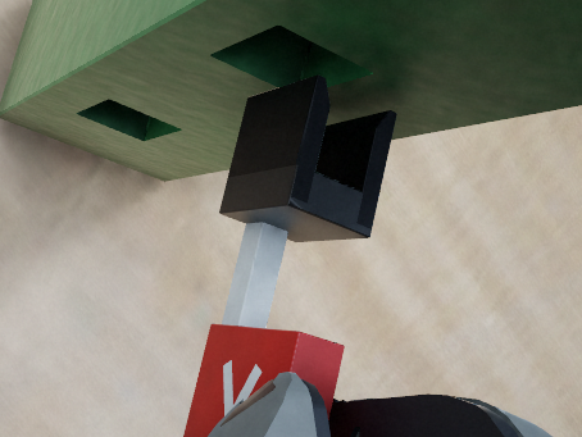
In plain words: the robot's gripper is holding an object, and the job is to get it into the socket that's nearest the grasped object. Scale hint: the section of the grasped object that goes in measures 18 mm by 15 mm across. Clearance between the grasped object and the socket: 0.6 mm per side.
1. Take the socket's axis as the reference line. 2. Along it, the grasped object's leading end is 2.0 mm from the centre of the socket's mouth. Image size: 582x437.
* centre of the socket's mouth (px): [288, 64]
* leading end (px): [320, 104]
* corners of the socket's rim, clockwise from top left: [208, 55], [278, 24], [374, 73], [296, 96]
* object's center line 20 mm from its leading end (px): [290, 232]
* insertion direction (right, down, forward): [0.26, -0.95, 0.15]
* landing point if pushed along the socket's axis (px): [323, 91]
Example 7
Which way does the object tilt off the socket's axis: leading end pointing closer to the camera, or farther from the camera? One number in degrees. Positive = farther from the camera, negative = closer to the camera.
1
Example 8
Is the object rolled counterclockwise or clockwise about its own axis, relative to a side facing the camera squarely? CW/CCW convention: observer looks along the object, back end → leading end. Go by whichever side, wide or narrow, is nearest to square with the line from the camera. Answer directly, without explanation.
clockwise
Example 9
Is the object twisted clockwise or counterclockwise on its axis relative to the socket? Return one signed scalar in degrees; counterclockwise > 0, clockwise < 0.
-2
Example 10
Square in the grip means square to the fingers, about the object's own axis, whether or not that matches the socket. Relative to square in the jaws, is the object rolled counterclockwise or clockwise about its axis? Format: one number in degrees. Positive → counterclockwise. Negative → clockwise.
-3
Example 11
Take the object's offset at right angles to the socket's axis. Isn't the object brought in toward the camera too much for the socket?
No
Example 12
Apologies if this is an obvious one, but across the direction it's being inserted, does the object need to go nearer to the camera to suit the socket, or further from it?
nearer
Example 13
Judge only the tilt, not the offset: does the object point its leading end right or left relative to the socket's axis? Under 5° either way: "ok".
ok
